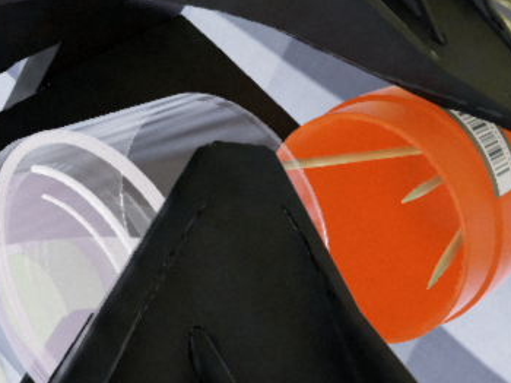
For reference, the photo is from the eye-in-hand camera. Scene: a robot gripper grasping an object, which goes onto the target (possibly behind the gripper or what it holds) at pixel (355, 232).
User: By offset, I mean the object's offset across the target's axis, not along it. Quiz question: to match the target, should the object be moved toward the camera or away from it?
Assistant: Toward it
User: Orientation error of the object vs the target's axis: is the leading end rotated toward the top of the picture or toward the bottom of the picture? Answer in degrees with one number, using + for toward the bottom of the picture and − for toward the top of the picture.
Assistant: -1
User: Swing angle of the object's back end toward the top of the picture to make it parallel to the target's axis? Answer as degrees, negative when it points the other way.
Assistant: 1
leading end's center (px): (215, 232)
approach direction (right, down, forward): [0.67, -0.33, 0.66]
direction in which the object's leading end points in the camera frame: [0.67, -0.35, 0.66]
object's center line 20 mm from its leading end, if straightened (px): (128, 271)
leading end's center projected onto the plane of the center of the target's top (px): (302, 193)
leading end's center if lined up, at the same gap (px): (271, 278)
